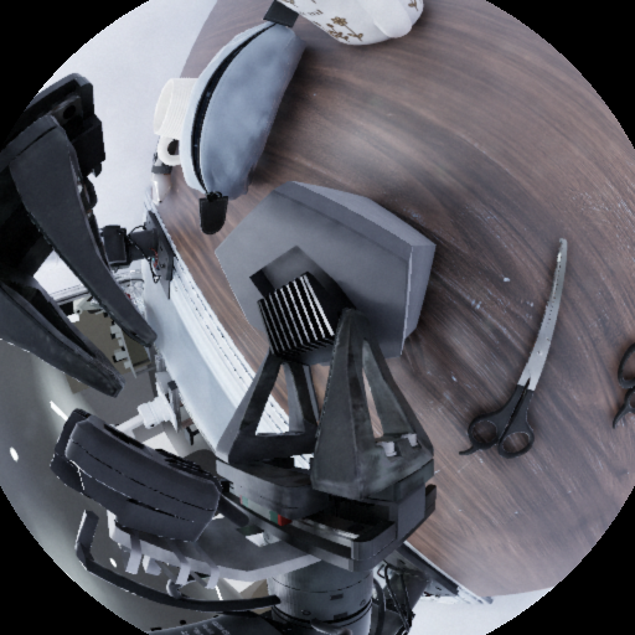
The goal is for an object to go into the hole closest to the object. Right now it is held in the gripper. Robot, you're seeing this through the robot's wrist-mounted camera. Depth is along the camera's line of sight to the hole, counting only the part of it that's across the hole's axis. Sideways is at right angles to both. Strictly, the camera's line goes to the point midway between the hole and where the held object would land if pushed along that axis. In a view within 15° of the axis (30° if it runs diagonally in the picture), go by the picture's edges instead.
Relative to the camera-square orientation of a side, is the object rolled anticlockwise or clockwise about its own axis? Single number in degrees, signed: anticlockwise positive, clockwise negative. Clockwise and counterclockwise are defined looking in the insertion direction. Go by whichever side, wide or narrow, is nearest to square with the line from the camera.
-28
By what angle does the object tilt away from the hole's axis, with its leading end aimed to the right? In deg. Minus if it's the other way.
0
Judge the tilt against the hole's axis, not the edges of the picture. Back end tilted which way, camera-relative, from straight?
Toward the camera.
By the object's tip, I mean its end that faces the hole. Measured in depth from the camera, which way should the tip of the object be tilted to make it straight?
Toward the camera
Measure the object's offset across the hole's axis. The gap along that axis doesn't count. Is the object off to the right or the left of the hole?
It's off to the right.
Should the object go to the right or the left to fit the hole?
It should go to the left.
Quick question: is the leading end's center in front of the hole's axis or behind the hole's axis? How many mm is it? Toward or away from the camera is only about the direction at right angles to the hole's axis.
behind, 4.0 mm
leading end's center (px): [312, 321]
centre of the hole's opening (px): [304, 302]
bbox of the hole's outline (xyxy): [245, 240, 371, 343]
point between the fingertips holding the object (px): [315, 331]
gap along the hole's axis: 5.0 mm
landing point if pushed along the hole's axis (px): [316, 315]
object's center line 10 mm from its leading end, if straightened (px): [304, 334]
